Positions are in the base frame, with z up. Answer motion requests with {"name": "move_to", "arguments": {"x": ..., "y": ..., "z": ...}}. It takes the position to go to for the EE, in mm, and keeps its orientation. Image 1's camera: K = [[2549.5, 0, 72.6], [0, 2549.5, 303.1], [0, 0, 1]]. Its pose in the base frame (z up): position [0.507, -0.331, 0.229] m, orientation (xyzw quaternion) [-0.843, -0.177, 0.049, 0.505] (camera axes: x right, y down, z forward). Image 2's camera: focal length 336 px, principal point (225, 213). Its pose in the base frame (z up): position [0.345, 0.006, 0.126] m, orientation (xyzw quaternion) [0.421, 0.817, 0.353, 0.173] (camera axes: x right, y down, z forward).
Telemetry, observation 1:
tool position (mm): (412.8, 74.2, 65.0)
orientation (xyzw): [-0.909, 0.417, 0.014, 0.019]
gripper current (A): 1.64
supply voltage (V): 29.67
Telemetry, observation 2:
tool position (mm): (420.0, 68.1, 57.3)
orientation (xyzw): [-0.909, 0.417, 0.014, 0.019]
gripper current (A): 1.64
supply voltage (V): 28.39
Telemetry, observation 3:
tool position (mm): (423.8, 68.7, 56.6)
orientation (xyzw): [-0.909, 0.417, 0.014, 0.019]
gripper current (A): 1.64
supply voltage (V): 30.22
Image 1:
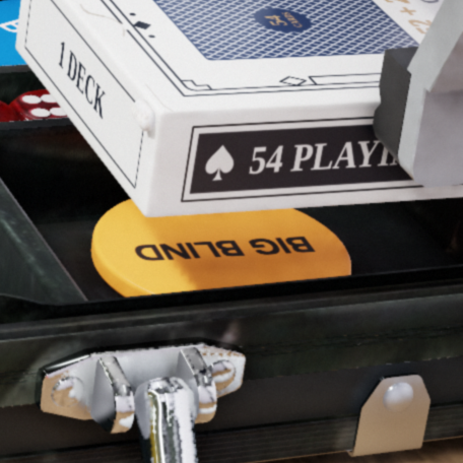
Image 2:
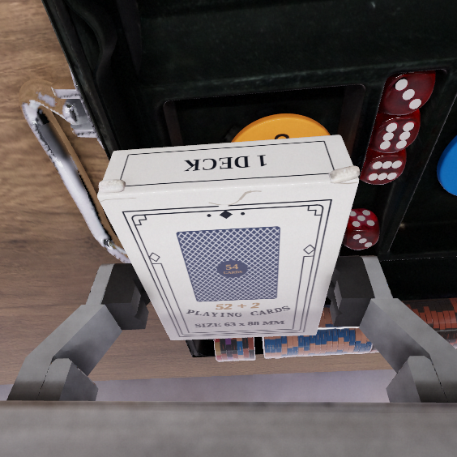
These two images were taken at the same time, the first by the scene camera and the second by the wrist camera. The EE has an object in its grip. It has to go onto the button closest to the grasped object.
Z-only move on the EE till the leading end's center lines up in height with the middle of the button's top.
{"name": "move_to", "arguments": {"x": 423.8, "y": 68.7, "z": 20.0}}

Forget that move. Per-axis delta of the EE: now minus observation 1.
(11.0, -5.5, -8.4)
